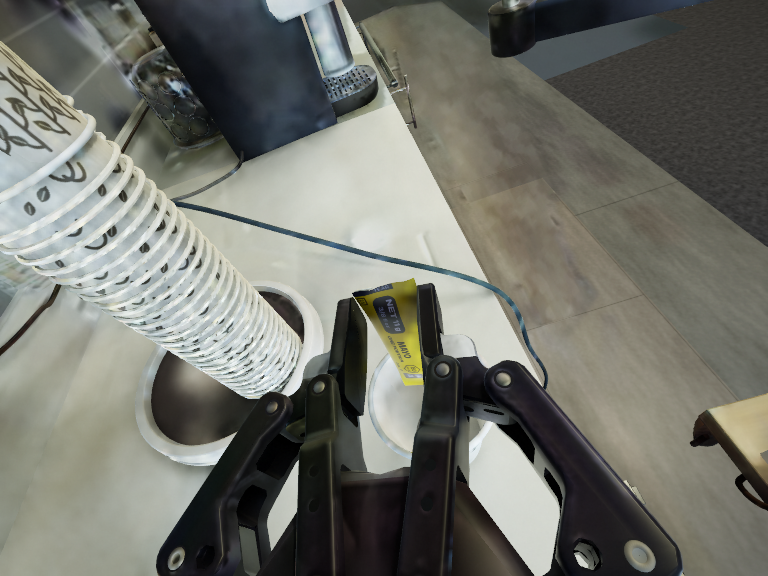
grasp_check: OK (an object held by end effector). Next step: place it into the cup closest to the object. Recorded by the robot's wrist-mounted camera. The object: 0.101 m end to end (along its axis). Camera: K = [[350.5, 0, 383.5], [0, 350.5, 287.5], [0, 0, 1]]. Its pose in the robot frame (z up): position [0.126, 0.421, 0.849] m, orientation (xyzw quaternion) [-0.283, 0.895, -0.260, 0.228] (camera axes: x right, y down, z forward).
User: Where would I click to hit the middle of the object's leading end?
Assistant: [427, 384]

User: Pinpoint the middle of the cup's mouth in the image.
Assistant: [429, 391]

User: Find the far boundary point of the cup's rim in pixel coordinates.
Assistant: [408, 343]

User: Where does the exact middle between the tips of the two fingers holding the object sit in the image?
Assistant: [390, 303]

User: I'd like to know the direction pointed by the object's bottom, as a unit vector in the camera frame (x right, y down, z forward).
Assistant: [0.29, 0.63, 0.72]

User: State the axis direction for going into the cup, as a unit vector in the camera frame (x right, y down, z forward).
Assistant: [0.26, 0.59, 0.76]

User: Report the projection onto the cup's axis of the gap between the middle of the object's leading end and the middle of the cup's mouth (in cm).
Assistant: 2.10 cm

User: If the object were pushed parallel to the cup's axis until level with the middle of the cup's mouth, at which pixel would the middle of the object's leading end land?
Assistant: [432, 396]

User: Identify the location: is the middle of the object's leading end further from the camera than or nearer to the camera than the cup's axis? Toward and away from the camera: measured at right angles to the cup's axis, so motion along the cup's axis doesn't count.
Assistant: Nearer

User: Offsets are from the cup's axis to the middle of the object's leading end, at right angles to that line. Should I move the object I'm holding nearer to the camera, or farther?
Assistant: I should move it farther.

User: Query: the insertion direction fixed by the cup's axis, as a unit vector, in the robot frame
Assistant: [0.00, 0.00, -1.00]

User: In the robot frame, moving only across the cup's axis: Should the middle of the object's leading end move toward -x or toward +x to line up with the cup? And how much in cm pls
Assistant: +x, 0.39 cm

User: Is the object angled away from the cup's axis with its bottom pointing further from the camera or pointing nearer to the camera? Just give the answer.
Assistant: Nearer

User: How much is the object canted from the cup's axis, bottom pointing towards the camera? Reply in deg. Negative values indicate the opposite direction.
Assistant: 3

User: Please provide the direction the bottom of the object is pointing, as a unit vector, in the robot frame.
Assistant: [-0.05, 0.02, -1.00]
